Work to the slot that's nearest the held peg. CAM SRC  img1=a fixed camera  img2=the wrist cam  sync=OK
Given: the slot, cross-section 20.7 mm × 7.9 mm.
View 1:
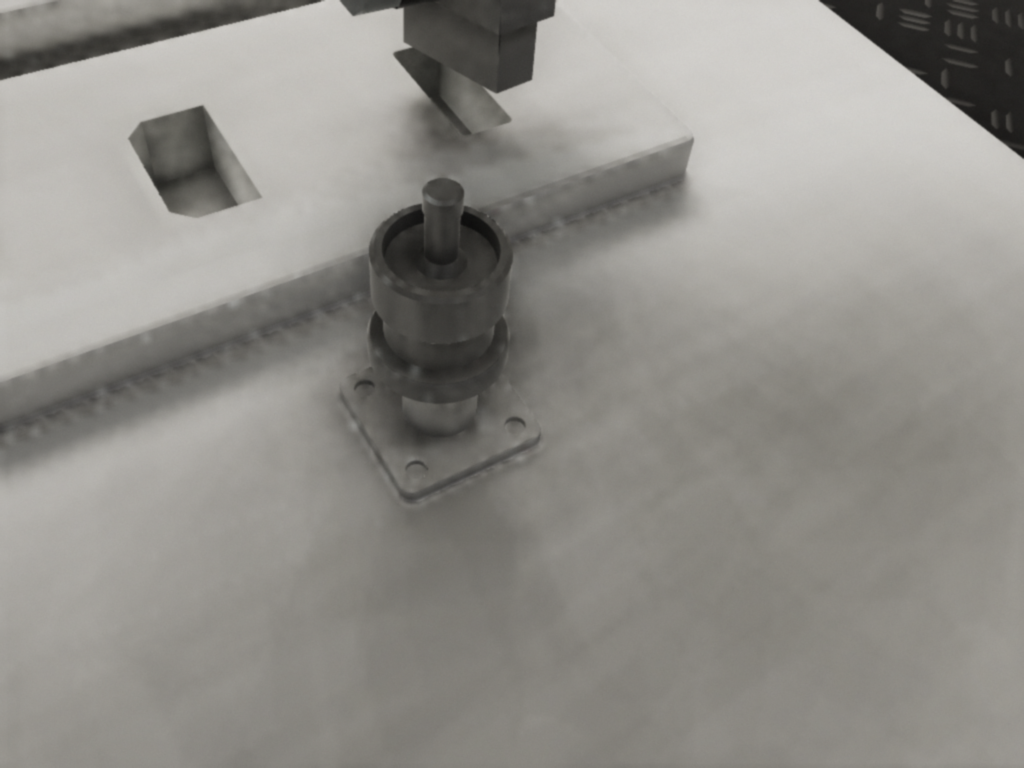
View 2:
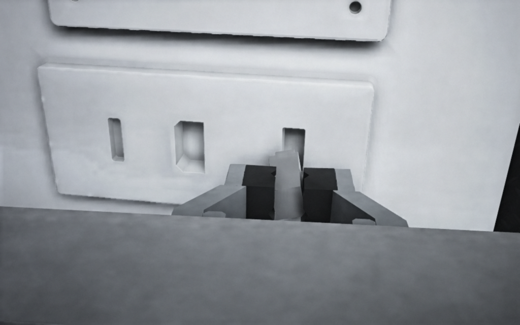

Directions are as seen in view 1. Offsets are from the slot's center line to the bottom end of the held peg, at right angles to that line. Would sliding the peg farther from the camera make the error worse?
No

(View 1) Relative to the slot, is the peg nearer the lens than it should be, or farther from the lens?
Nearer

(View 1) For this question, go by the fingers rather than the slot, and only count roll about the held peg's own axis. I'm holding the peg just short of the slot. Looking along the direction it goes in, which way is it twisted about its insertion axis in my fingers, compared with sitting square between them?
Counterclockwise

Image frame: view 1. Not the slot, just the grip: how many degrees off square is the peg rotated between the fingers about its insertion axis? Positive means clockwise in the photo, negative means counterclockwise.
-12°

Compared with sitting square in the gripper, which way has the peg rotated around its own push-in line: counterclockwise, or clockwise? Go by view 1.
It has rotated counterclockwise, by 12 degrees.

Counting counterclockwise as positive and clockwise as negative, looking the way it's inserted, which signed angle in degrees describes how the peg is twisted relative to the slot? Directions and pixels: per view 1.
13°

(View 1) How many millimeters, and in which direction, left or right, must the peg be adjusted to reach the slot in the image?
1.9 mm, left

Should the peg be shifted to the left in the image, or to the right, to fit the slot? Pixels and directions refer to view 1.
It should be shifted to the left.

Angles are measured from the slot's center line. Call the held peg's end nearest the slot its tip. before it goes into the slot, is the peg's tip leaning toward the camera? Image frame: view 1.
yes
